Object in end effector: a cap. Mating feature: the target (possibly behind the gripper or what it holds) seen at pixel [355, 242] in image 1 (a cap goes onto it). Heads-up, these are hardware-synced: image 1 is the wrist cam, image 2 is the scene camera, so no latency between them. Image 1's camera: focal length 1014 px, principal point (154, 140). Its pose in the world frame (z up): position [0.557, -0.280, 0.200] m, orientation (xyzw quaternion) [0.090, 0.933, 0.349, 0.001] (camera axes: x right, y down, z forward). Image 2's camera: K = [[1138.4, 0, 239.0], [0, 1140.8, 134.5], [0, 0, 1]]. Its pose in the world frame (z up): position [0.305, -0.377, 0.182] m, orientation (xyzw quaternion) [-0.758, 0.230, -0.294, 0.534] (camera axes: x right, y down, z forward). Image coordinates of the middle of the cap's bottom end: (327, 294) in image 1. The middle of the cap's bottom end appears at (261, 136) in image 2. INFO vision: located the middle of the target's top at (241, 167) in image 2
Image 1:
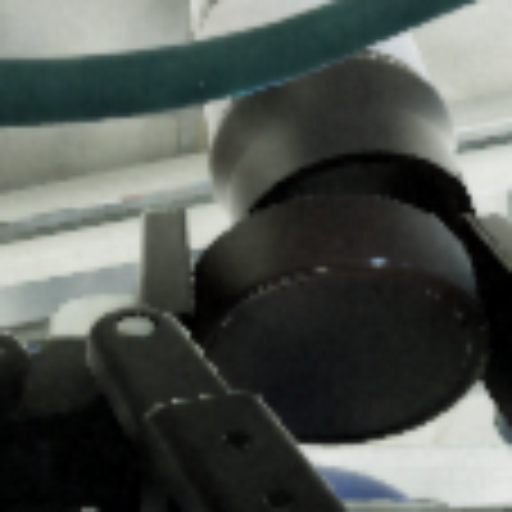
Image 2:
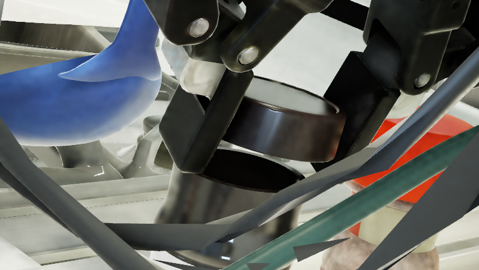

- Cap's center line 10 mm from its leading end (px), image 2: (270, 104)
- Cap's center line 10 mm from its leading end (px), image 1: (334, 344)
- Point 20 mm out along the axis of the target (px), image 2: (255, 103)
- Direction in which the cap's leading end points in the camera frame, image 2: [-0.26, 0.94, 0.22]
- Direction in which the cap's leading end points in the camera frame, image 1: [0.02, -0.65, 0.76]

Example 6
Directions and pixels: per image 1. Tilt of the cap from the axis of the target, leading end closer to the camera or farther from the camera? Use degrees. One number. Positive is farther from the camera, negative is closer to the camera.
1
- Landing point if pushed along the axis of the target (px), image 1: (316, 251)
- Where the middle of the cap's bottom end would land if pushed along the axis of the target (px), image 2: (255, 165)

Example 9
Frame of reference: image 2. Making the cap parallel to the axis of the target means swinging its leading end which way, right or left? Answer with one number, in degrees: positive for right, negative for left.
4

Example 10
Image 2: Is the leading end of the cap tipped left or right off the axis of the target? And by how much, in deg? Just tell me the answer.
Left, 4°
